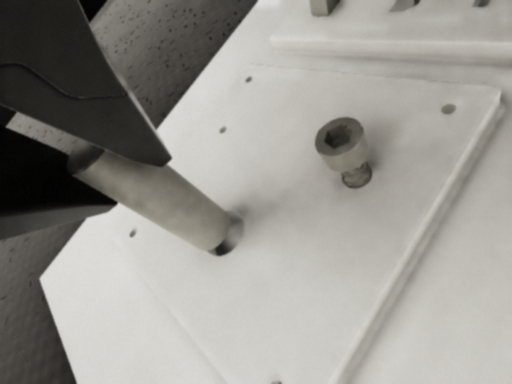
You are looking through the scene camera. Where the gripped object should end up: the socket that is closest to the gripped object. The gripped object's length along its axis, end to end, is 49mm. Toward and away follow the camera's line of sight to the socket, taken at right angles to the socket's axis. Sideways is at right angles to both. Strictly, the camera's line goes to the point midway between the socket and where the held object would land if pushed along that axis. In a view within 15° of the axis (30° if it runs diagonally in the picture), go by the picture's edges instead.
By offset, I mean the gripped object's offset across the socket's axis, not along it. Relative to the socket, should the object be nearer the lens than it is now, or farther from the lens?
Nearer
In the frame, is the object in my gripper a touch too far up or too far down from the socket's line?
down
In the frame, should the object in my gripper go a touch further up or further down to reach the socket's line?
up
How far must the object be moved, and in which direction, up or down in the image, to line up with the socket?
1.4 mm up
